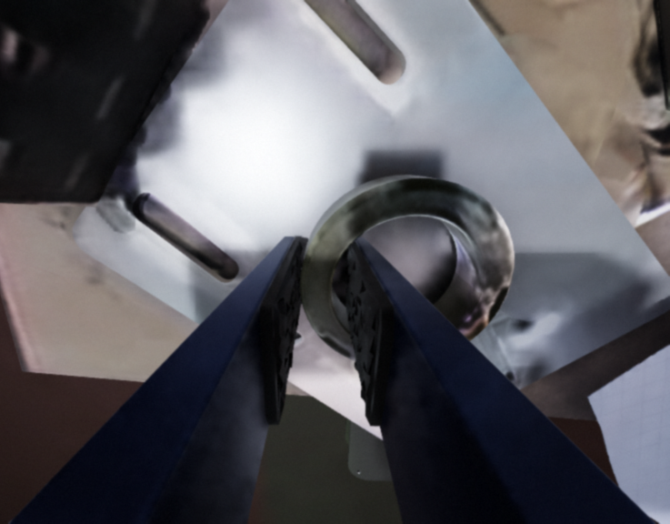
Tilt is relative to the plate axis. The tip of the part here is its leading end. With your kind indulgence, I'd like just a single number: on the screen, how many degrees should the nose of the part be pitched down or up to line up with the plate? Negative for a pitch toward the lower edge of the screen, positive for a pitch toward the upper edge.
-5.8°

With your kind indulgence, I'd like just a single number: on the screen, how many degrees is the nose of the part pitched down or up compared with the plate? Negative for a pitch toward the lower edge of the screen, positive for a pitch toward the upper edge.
+5.8°

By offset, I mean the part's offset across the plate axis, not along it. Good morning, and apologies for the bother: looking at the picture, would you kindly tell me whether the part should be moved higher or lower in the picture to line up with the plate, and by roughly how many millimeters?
Higher, by 1.5 mm

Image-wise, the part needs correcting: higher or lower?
Higher

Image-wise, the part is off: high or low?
Low

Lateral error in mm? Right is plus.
3.7 mm

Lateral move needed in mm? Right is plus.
-3.7 mm
